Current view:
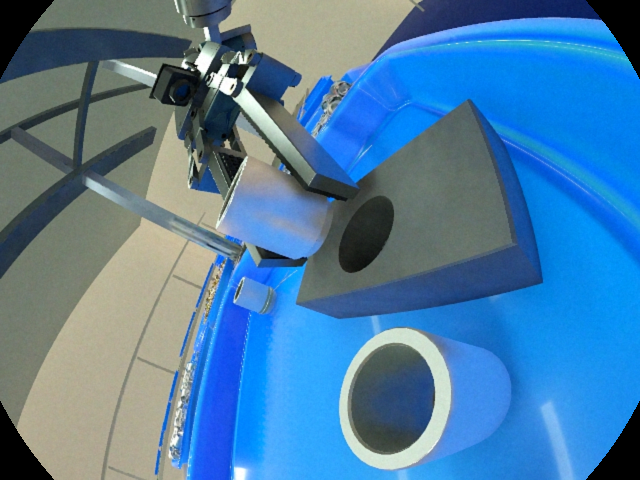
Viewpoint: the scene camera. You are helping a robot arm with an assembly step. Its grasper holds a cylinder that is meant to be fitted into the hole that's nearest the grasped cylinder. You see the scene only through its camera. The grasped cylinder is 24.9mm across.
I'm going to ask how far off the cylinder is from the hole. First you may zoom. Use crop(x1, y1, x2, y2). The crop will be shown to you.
crop(140, 100, 440, 400)
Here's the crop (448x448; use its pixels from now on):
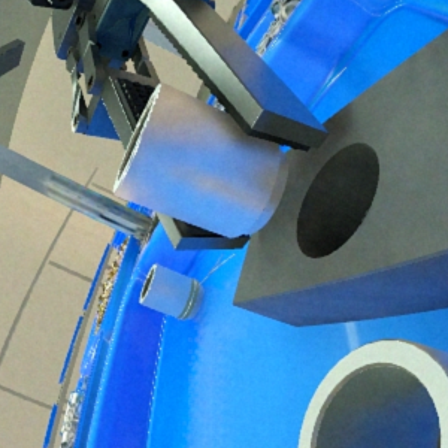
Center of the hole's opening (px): (333, 198)
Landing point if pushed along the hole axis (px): (302, 212)

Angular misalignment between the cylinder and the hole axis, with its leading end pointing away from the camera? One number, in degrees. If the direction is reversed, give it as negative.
6
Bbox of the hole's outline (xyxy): [296, 143, 379, 258]
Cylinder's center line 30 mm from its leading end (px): (139, 139)
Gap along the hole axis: 11.7 mm
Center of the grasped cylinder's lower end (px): (261, 191)
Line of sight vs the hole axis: 61°

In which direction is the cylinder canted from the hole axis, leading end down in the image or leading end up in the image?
Up
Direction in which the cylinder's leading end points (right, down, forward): [0.82, 0.34, 0.46]
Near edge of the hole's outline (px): (367, 213)
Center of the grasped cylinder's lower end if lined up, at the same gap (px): (290, 173)
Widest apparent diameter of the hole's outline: 127 px
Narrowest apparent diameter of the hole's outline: 63 px

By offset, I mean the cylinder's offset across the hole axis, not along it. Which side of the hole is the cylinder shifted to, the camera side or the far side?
The far side, 10.6 mm.
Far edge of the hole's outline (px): (309, 187)

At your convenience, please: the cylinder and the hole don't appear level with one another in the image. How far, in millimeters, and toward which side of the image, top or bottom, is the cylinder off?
Toward the bottom, 6.2 mm

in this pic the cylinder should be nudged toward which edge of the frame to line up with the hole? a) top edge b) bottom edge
a
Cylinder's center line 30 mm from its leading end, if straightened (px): (142, 131)
